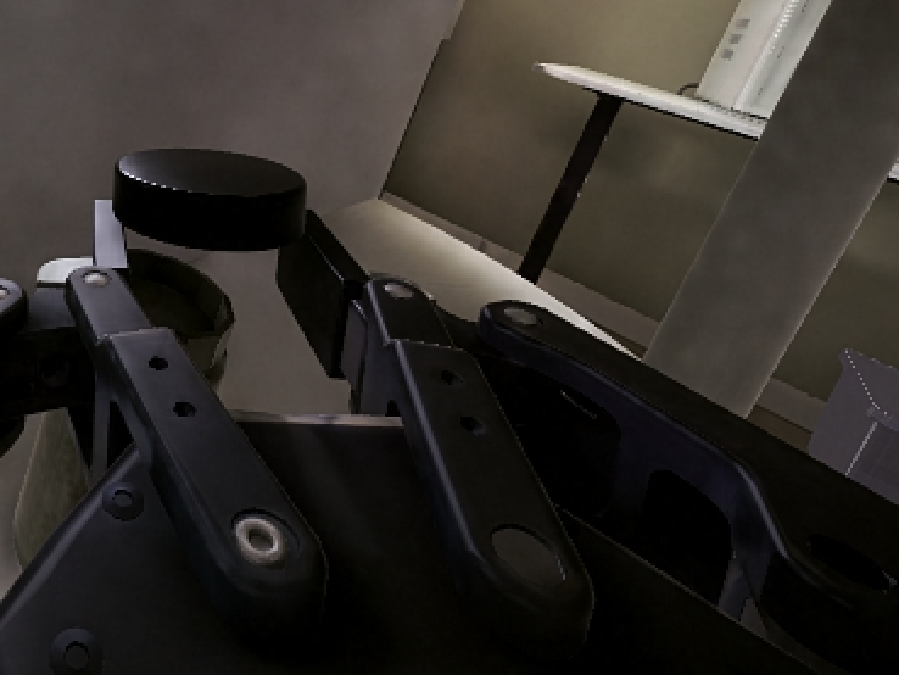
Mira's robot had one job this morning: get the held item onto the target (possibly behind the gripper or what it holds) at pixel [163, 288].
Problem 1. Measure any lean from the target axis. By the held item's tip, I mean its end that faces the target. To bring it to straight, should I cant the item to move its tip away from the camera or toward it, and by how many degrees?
Tip away from the camera, 4°
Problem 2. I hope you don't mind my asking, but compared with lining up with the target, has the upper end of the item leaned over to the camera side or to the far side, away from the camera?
Far side
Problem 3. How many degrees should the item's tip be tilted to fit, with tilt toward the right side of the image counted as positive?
-14°
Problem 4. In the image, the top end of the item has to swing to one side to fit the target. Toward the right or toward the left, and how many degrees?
Toward the right, 14°
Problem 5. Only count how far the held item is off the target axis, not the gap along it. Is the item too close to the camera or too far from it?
Too close
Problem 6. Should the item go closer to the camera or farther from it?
Farther
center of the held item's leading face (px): [205, 216]
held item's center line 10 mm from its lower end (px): [207, 176]
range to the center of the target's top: 18.4 cm
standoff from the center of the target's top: 27.1 mm
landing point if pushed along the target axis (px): [173, 312]
